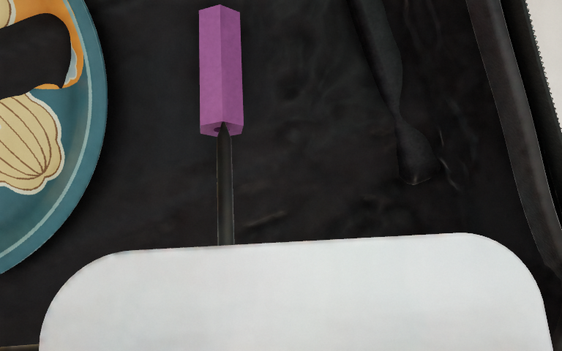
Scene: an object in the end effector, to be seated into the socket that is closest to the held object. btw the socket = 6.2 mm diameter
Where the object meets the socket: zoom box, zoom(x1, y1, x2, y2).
zoom(150, 90, 260, 200)
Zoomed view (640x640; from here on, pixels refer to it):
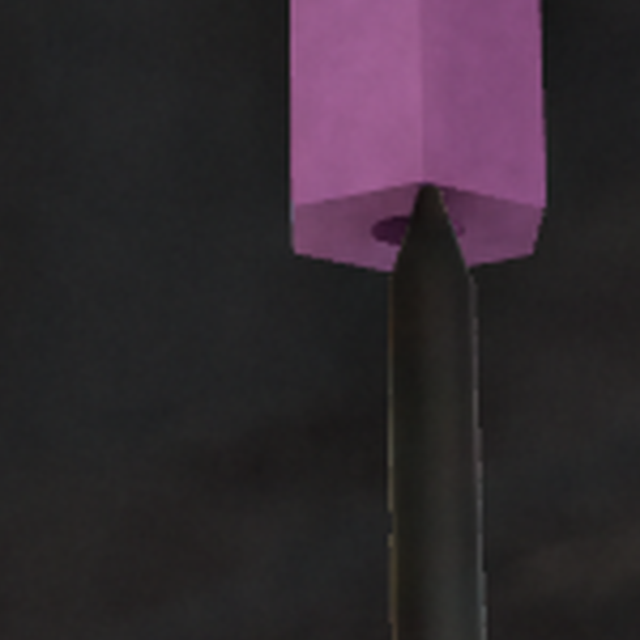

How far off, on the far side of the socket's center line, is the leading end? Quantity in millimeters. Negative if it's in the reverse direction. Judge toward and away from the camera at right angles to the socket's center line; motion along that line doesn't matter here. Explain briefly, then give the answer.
Leading end at (428, 191), socket at (417, 230)
Gap along the axis ≈ 0.3 mm
Pushed straight in, it lands at (428, 187)
Its miss has a component of 43.3 px nearer to the camera
Scale that way ≈ 5.39 px/mm
Offset = 43.3 / 5.39 = 8.0 mm
Answer: -8.0

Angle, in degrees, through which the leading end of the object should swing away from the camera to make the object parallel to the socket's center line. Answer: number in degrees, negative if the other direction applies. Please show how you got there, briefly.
If it were straight, the object would be seen about 69° from end-on
It's seen about 59° from end-on
Its rear end leans 69 - 59 = 10° nearer to the camera, so its leading end points further from the camera
Answer: -10

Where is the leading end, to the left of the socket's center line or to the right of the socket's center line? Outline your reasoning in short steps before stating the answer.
Leading end at (428, 191), socket at (417, 230)
Gap along the axis ≈ 0.3 mm
Pushed straight in, it lands at (428, 187)
Its miss has a component of 12.4 px to the right
Scale that way ≈ 15.7 px/mm
Offset = 12.4 / 15.7 = 0.8 mm
Answer: Right

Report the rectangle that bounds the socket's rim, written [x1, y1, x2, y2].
[369, 214, 464, 246]

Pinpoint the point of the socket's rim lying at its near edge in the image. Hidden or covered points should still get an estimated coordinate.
(416, 214)

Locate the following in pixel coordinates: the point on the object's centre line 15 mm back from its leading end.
(433, 403)

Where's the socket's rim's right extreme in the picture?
(465, 230)

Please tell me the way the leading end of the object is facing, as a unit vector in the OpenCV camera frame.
[-0.07, -0.91, 0.42]
